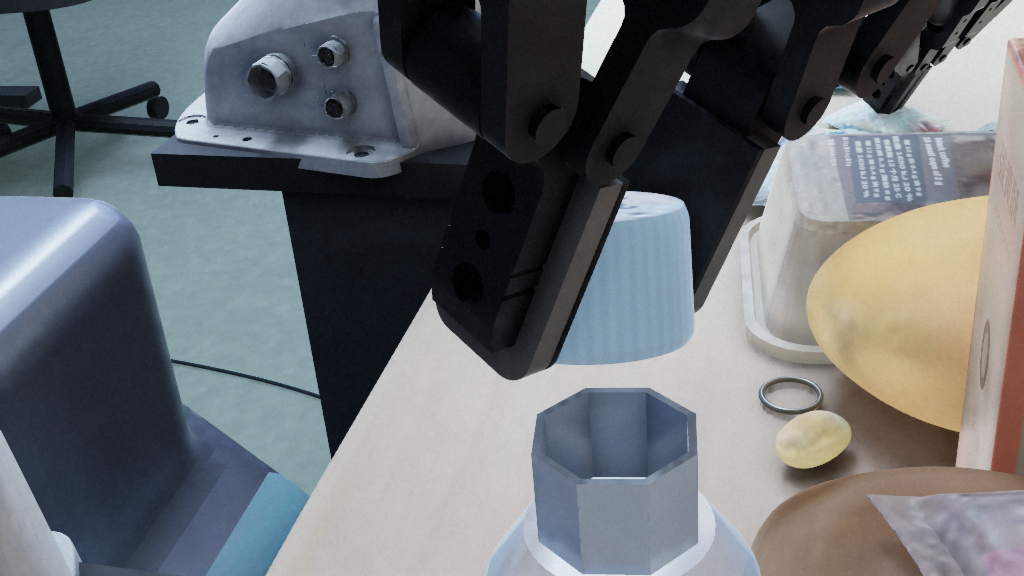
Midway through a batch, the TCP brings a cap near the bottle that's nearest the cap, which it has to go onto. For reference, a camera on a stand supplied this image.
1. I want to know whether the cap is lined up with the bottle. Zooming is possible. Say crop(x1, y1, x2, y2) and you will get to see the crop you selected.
crop(450, 220, 760, 530)
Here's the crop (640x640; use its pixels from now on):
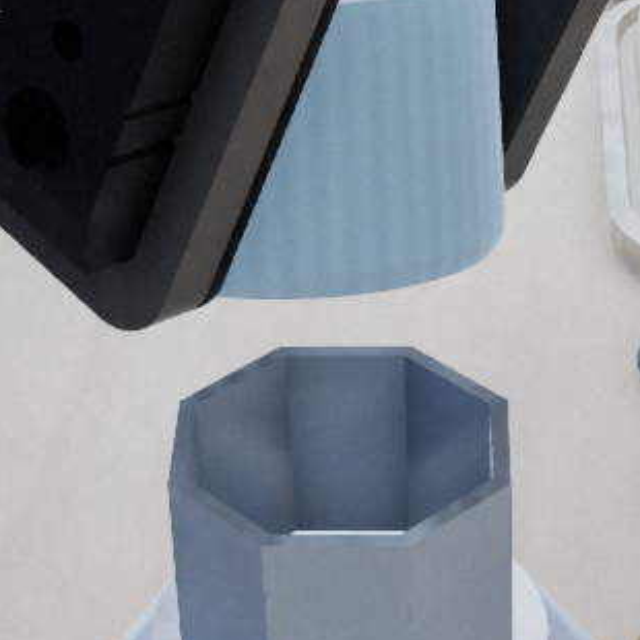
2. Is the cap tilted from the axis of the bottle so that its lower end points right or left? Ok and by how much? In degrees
1° left
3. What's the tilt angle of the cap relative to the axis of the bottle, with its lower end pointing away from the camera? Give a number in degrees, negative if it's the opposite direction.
-16
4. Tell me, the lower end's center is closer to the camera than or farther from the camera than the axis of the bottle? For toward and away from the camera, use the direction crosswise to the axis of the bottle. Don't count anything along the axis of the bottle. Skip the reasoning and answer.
farther
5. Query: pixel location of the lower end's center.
(294, 240)
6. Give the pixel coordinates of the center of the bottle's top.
(339, 440)
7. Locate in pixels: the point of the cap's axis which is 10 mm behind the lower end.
(290, 120)
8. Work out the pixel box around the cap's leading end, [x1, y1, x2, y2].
[88, 187, 505, 302]
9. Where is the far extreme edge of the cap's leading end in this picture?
(292, 188)
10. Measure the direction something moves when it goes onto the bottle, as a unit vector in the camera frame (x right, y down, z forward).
[0.08, 0.87, 0.49]
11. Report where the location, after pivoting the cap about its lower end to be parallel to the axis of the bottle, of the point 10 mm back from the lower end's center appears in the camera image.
(289, 133)
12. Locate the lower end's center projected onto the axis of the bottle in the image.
(334, 322)
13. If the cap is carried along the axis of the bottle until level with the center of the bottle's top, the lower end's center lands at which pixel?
(300, 354)
